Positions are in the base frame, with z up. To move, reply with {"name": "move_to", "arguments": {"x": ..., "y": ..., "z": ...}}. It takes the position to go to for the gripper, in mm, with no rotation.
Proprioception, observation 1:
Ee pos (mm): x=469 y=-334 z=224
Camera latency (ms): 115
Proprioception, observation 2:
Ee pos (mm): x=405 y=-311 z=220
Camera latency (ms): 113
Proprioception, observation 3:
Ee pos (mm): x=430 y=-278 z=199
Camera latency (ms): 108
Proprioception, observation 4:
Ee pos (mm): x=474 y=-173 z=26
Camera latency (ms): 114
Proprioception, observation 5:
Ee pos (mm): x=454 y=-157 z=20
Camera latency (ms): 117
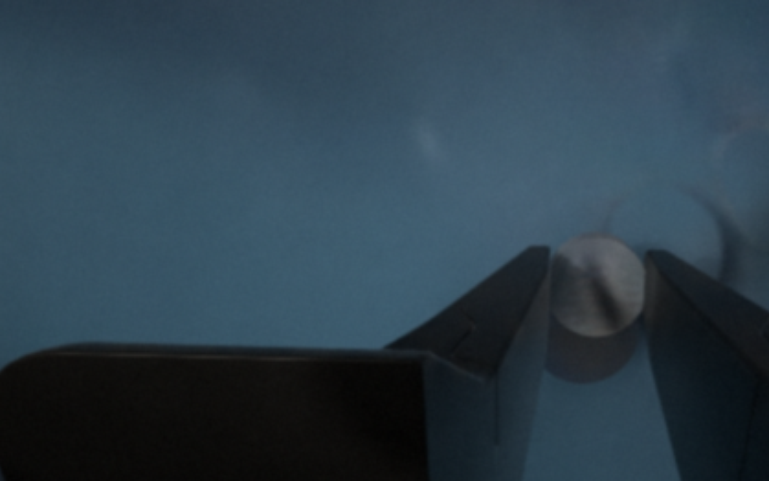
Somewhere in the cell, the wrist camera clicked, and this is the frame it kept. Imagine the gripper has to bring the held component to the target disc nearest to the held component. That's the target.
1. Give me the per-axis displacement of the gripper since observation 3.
x=24 y=121 z=-179
